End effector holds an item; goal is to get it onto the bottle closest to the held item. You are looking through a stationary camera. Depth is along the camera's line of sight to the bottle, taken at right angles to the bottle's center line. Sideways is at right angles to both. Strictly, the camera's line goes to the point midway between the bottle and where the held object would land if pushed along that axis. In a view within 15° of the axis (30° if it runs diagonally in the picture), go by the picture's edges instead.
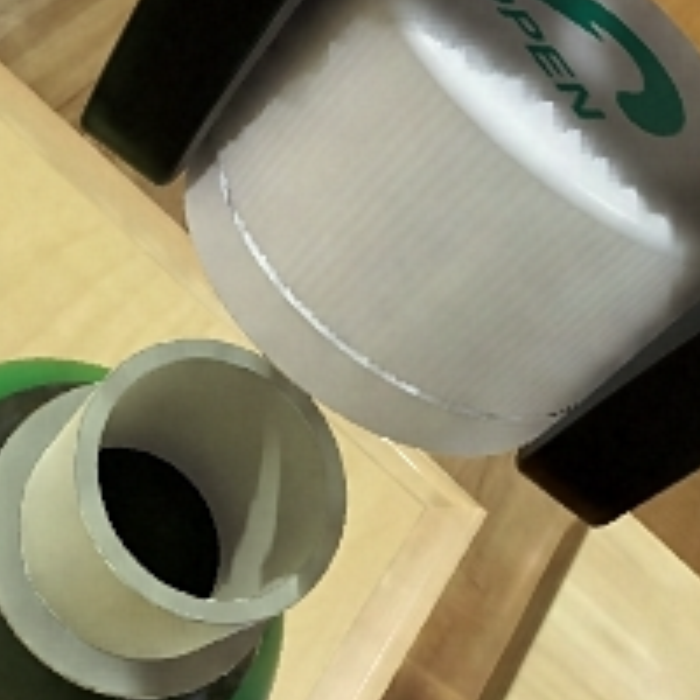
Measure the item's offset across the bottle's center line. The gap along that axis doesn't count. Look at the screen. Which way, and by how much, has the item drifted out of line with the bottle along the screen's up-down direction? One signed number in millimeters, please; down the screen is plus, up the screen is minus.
-4.8 mm
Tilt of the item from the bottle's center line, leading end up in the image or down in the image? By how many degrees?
8 degrees down
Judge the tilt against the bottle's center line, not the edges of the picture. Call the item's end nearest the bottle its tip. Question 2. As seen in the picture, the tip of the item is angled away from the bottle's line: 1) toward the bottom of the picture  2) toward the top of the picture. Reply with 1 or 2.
1
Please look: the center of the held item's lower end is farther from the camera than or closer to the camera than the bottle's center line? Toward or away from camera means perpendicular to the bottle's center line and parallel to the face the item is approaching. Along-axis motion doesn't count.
Farther
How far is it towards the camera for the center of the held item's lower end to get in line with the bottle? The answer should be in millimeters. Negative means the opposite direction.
5.7
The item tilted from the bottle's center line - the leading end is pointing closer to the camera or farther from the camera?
Closer
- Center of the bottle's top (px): (218, 476)
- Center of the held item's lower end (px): (393, 258)
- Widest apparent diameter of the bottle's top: 299 px
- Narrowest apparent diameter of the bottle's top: 262 px
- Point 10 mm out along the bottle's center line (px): (269, 438)
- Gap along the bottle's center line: 26.9 mm
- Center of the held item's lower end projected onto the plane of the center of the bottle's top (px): (228, 395)
